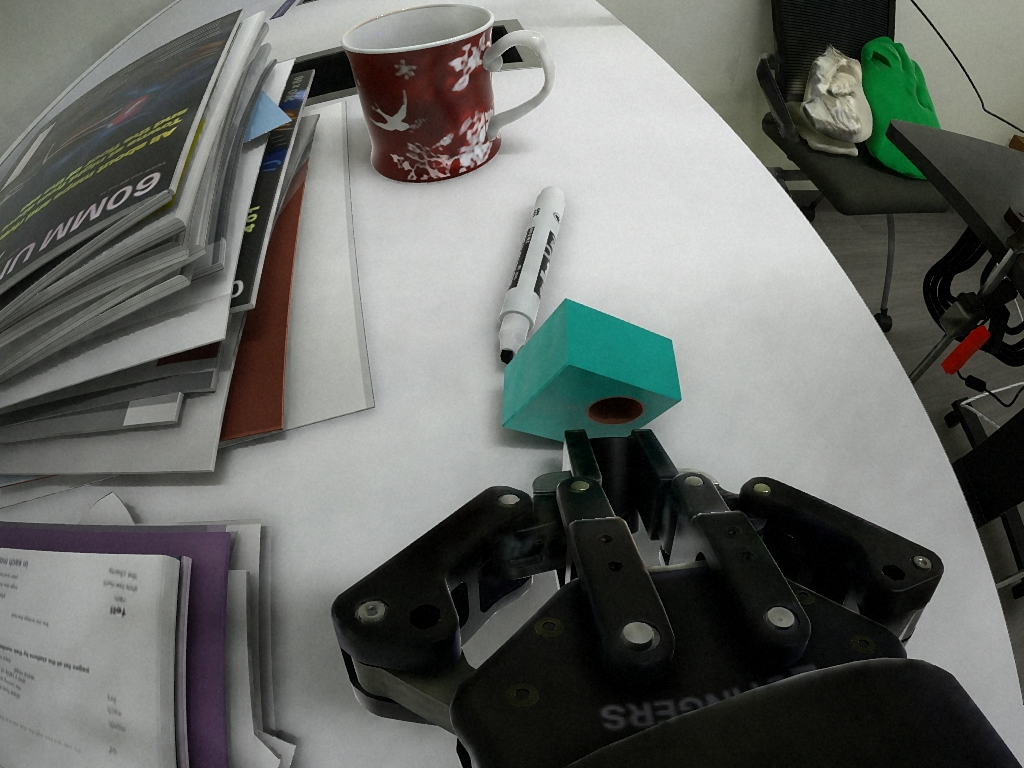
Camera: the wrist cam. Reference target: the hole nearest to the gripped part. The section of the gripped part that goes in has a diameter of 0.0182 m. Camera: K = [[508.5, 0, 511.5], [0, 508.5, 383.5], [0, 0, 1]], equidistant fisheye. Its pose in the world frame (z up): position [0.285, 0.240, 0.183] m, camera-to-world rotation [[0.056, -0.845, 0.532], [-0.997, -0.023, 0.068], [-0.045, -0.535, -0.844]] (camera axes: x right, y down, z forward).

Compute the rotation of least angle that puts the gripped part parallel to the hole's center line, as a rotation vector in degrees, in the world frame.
[0, 23, -2]

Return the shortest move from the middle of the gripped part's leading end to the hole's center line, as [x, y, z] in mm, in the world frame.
[0.0, -1.5, 4.7]

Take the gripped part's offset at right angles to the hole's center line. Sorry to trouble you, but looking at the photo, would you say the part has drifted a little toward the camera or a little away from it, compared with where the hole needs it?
away

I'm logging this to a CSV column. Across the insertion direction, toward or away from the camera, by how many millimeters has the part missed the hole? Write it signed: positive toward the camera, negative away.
-4.4

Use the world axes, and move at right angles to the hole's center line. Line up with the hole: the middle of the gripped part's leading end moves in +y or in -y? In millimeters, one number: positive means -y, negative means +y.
1.5

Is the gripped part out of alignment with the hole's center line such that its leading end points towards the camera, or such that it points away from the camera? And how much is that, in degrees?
23 deg towards
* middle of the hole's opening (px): [615, 411]
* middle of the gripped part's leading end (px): [610, 438]
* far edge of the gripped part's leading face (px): [611, 439]
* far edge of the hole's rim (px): [616, 424]
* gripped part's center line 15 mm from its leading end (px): [611, 482]
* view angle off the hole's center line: 61 deg
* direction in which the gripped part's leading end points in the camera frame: [-0.01, -0.99, 0.16]
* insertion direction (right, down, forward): [0.04, -0.85, 0.53]
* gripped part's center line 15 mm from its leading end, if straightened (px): [613, 479]
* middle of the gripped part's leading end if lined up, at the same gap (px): [617, 431]
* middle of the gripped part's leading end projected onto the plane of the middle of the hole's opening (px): [609, 418]
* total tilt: 23 deg
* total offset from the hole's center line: 5.0 mm
